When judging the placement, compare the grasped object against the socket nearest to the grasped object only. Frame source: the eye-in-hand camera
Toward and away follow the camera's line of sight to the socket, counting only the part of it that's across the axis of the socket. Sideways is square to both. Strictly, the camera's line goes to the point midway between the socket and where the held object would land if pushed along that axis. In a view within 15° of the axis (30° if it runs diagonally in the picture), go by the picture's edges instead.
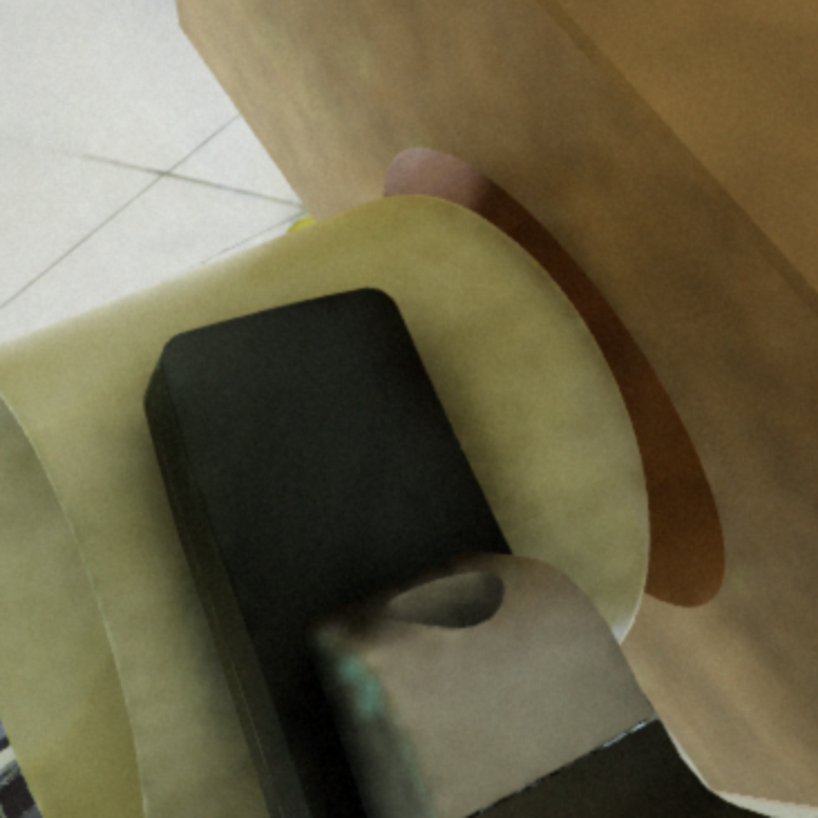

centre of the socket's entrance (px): (526, 372)
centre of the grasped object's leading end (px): (459, 427)
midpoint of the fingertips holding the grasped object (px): (177, 439)
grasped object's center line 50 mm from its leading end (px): (50, 640)
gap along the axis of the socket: 0.011 m
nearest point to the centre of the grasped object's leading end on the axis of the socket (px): (454, 424)
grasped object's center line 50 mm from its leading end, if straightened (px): (70, 709)
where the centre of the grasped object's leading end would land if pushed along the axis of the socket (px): (531, 375)
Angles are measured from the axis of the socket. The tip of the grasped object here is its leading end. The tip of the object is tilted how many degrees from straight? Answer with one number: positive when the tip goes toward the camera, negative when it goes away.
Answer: -20°
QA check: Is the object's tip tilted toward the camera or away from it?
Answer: The tip is tilted 20° away from the camera.
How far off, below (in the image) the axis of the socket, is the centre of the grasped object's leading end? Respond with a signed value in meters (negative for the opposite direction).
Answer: 0.001
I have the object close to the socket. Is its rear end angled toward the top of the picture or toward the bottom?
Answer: Top
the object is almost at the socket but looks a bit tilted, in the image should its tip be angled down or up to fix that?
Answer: its tip should be angled up.
